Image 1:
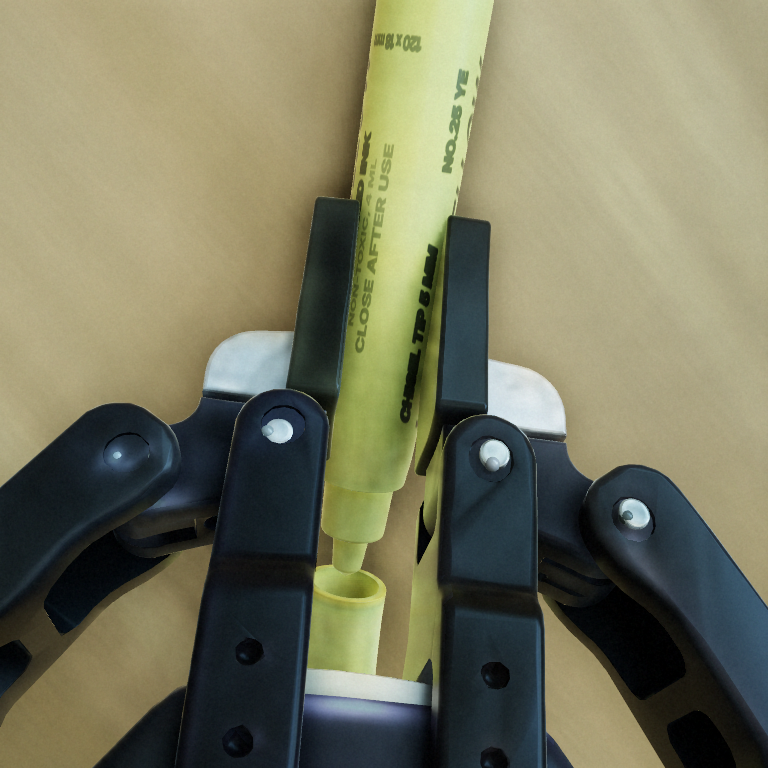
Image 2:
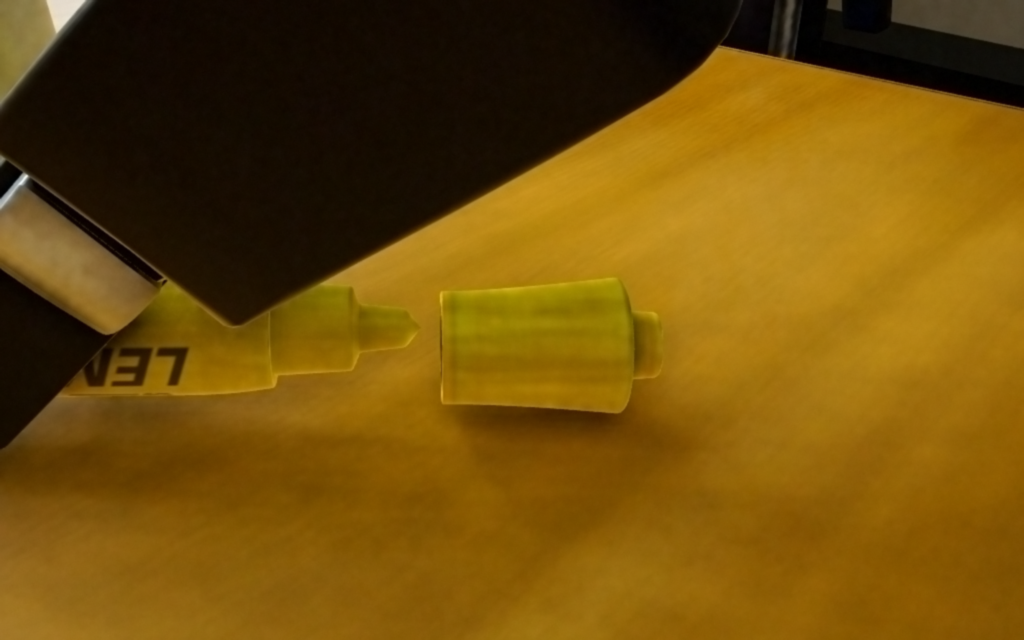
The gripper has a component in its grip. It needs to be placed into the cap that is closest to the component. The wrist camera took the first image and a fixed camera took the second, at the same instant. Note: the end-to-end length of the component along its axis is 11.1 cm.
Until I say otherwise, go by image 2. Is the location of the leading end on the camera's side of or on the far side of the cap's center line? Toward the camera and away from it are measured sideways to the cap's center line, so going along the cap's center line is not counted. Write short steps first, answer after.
Image 2: leading end at (420, 327), cap at (441, 347)
Image 1: leading end at (344, 576), cap at (345, 582)
Let g be the gap along the axis, d the offset away from image 2's camera, and s the offset downward in image 2
s ≈ -2.7 mm
In image 2 it looks 2.7 mm out along the axis: 1.0 g + 0.02 d = 2.7
In image 1 it looks -0.4 mm across the axis (right is positive): 0.83 d - 0.56 s = -0.4
Solving: g = 2.7 mm, d = -2.3 mm
So: Camera's side
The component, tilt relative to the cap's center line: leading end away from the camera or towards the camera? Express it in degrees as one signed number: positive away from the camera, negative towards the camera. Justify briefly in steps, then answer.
If it were straight, the component would be seen about 90° from end-on
It's seen about 88° from end-on
Its back end leans 90 - 88 = 2° towards the camera, so its leading end points away from the camera
So: +2
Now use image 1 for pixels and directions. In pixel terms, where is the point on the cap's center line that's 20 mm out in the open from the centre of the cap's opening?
(364, 480)
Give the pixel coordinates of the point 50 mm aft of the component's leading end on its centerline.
(387, 304)
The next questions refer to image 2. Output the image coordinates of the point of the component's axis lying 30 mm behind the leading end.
(188, 328)
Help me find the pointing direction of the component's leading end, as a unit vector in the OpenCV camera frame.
[0.99, 0.00, 0.12]
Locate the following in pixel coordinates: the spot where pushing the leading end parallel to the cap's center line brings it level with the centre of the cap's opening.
(441, 327)
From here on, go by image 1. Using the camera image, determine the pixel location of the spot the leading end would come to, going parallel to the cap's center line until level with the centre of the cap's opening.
(342, 590)
